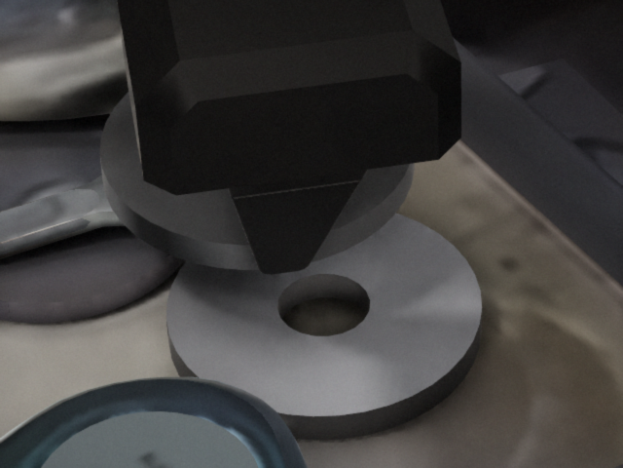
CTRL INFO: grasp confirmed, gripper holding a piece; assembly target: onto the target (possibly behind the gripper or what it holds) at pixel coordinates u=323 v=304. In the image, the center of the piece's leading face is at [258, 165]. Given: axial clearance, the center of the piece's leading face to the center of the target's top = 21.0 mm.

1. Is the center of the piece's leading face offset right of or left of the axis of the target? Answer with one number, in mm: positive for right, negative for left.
-13.5

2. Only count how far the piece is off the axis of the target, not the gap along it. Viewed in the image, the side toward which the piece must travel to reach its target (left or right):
Right

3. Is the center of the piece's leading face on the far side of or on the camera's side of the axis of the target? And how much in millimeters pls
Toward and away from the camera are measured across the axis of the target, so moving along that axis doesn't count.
27.3 mm to the far side

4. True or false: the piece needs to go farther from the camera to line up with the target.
False

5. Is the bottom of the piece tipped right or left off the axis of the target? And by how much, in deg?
1 deg left

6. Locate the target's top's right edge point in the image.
[482, 295]

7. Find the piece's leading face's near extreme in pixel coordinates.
[262, 269]

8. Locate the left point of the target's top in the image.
[164, 313]

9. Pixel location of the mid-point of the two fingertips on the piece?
[264, 163]

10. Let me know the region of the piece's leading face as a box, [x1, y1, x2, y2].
[103, 70, 413, 269]

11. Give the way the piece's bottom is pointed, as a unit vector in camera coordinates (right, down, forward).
[0.03, 0.75, 0.66]

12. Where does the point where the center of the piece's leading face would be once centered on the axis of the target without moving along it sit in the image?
[320, 237]

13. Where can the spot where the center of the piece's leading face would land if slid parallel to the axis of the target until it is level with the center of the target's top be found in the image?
[262, 232]

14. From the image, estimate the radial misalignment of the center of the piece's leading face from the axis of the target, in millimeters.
30.5
